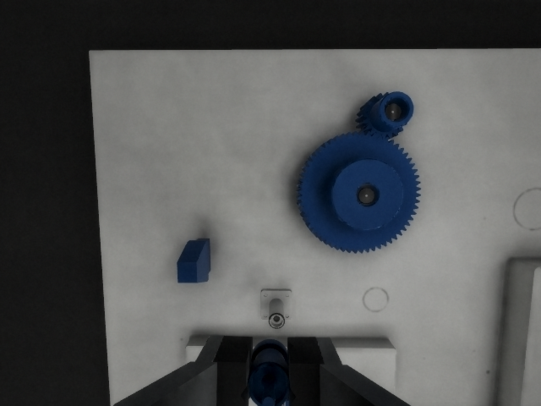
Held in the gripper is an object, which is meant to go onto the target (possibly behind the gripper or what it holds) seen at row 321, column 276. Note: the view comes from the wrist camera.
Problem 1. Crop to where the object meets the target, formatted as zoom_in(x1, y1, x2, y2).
zoom_in(160, 206, 360, 406)
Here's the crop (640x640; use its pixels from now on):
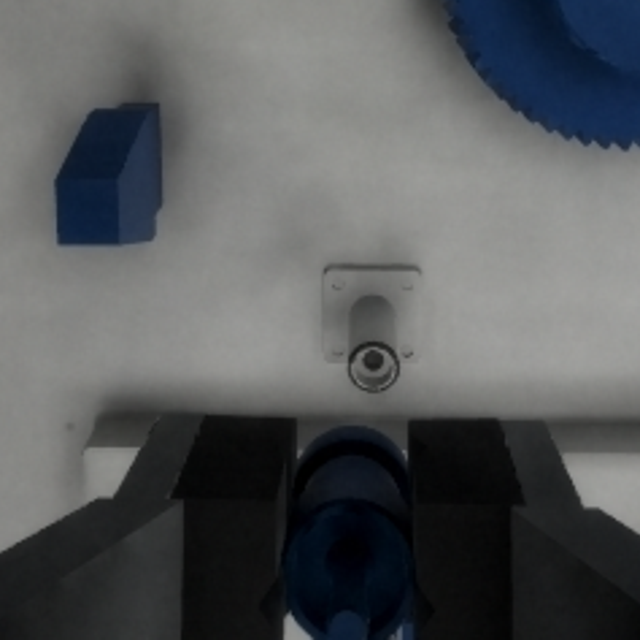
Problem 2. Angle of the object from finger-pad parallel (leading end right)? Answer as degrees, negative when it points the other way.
0
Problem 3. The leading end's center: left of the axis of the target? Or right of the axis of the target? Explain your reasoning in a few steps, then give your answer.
Leading end at [352, 489], target at [373, 368]
Gap along the axis ≈ 30.2 mm
Pushed straight on, it lands at [355, 343]
Its miss has a component of 17.9 px left
Scale that way ≈ 6.33 px/mm
Offset = 17.9 / 6.33 = 2.8 mm
So: left
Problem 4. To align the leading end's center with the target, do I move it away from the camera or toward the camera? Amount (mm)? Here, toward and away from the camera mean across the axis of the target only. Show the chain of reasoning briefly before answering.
Leading end at [352, 489], target at [373, 368]
Gap along the axis ≈ 30.2 mm
Pushed straight on, it lands at [355, 343]
Its miss has a component of 25.3 px toward the camera
Scale that way ≈ 6.06 px/mm
Offset = 25.3 / 6.06 = 4.2 mm
So: away, 4.2 mm
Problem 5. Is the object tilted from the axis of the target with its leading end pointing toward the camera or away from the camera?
away
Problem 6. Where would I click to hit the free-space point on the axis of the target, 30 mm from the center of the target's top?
[376, 522]
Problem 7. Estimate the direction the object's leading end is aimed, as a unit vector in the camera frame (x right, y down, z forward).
[0.02, 0.13, 0.99]
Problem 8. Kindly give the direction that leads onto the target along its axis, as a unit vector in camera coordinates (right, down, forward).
[0.01, -0.09, 1.00]
